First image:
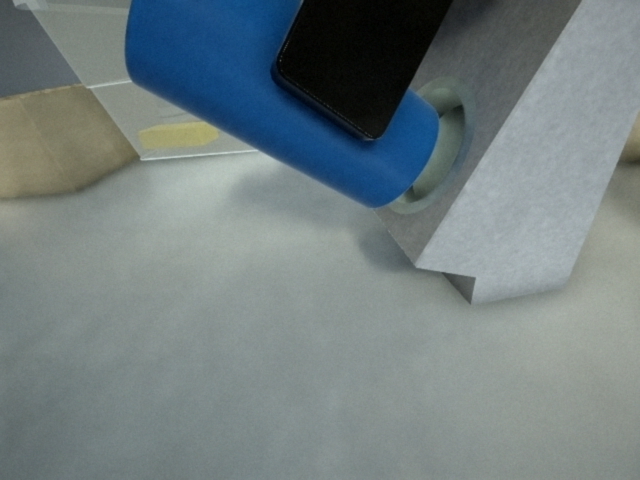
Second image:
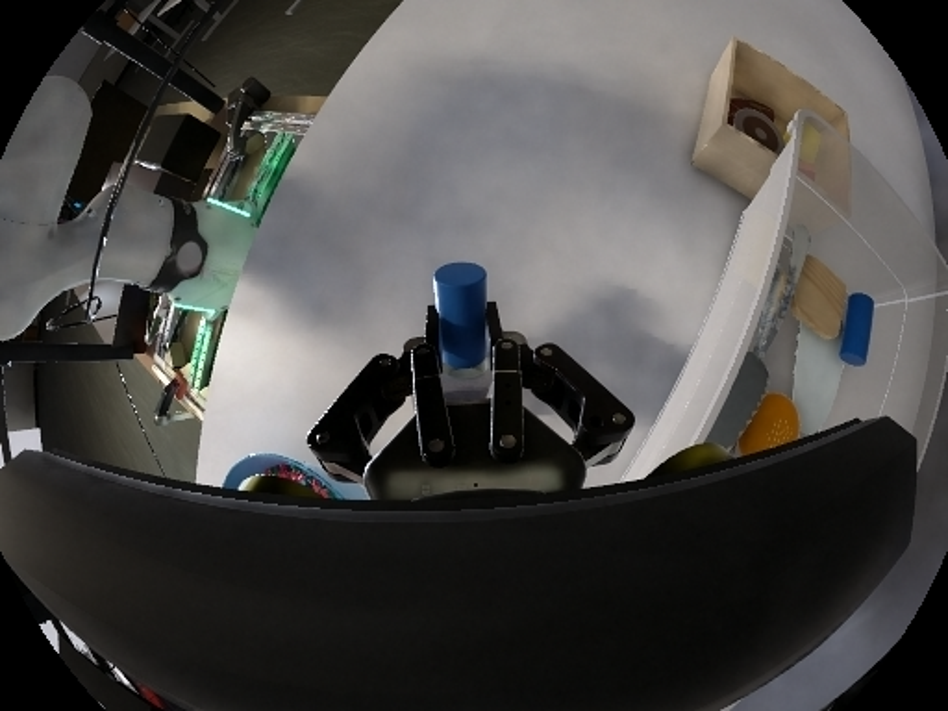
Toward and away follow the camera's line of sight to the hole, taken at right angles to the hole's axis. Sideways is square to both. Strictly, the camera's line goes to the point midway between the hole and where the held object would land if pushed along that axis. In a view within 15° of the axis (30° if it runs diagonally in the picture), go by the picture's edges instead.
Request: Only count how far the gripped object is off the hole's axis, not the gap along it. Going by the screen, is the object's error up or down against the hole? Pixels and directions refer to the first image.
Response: The error is down on the screen.
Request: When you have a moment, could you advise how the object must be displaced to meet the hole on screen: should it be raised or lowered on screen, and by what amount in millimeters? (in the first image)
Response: Raised, 4 mm
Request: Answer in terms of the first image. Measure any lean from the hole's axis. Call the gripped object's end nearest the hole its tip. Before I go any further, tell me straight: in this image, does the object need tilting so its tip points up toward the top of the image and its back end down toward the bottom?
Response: Yes
